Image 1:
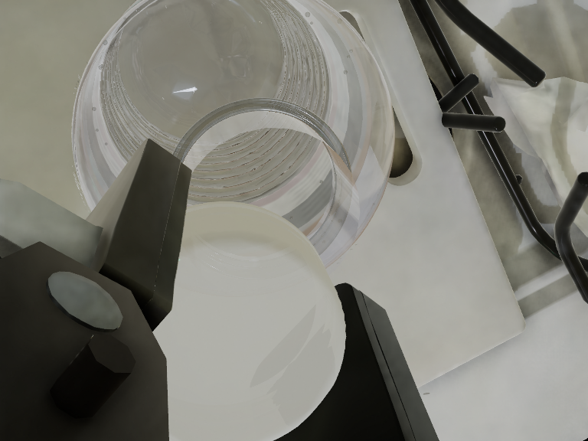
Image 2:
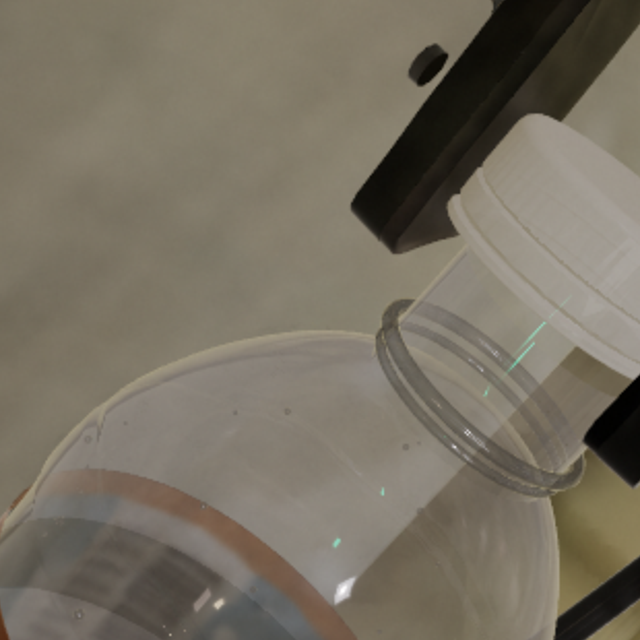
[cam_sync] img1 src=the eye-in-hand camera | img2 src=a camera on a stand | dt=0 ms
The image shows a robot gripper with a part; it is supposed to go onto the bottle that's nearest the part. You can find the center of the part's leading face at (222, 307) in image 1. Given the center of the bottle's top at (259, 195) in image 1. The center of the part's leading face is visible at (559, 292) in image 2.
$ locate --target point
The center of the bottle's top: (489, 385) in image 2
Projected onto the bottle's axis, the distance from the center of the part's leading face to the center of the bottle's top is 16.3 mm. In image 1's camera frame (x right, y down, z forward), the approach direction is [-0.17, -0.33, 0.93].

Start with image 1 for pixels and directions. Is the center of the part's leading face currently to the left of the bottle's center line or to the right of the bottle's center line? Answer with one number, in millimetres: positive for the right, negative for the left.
-9.2
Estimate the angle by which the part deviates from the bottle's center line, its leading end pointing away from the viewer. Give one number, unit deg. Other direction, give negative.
4
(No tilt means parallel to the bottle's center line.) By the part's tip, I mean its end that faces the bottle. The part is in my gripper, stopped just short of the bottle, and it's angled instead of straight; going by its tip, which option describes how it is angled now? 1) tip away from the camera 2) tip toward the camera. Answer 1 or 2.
1
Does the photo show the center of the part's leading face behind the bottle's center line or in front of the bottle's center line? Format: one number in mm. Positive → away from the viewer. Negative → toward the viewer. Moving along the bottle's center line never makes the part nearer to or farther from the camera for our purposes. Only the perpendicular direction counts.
8.0
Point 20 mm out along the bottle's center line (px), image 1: (280, 244)
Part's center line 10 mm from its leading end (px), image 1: (227, 341)
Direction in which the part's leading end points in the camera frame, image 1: [-0.16, -0.27, 0.95]
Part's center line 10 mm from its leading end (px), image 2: (622, 216)
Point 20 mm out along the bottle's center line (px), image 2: (610, 254)
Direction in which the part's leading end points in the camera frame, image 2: [-0.63, 0.74, 0.25]
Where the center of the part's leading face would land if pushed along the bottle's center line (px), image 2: (455, 405)
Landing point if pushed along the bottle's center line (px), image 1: (214, 259)
